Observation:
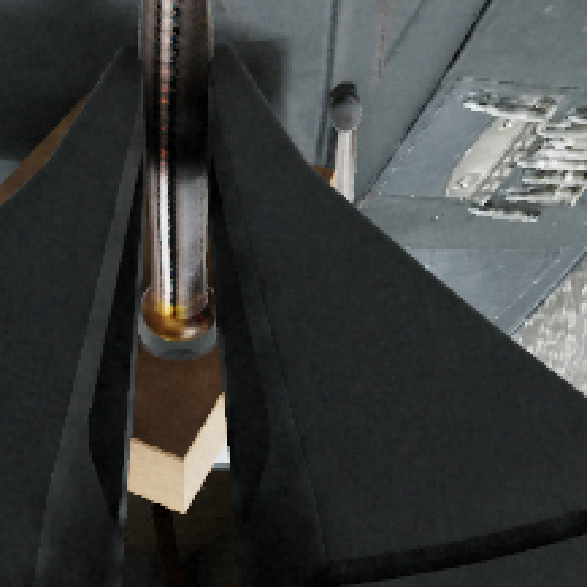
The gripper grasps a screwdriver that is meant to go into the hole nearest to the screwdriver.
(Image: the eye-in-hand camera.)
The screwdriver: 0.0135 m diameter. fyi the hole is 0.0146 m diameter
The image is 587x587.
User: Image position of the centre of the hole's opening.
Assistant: [178, 324]
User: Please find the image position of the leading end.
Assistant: [179, 314]
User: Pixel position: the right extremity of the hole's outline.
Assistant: [220, 323]
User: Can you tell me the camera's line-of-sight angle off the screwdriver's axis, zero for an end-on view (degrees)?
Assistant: 32.4 deg
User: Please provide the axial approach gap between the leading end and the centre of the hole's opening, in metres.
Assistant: 0.0010 m
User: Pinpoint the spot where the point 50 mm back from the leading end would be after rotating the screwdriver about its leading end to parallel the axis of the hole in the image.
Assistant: [178, 127]
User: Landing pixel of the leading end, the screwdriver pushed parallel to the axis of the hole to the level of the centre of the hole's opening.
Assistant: [179, 317]
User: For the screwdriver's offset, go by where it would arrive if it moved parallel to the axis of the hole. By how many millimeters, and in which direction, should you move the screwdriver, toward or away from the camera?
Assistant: 1.5 mm toward the camera
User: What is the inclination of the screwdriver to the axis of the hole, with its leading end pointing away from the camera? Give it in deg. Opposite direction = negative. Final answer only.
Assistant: -0.6
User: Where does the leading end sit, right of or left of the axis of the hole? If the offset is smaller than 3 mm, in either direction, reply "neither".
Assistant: neither
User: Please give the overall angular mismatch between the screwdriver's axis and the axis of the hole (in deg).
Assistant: 0.6 deg
